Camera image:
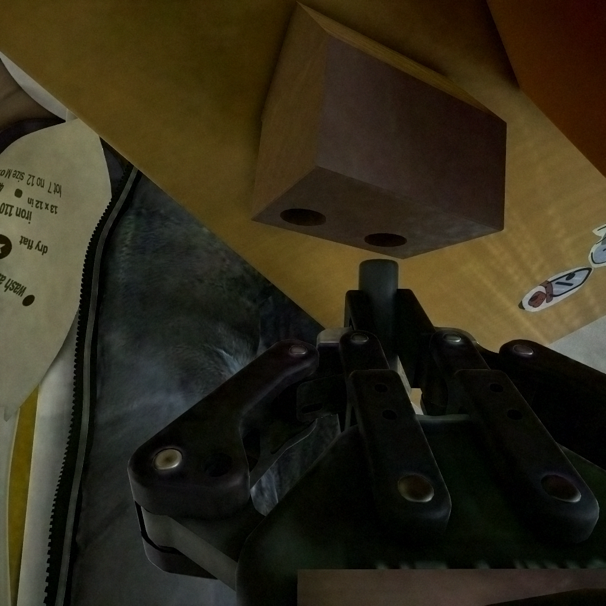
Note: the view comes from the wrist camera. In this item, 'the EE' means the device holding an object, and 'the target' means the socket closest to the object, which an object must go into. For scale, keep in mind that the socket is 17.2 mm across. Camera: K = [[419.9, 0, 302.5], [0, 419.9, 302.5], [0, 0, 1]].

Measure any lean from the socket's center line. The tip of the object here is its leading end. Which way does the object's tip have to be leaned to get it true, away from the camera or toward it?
Away

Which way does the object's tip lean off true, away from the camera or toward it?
Toward

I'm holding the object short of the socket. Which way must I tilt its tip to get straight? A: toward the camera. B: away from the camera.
B

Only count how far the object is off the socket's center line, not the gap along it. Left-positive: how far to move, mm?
-2 mm

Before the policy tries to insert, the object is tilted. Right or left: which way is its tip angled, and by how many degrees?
Left, 4 degrees

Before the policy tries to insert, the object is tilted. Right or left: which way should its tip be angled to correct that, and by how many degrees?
Right, 4 degrees

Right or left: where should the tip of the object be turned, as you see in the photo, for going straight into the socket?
right
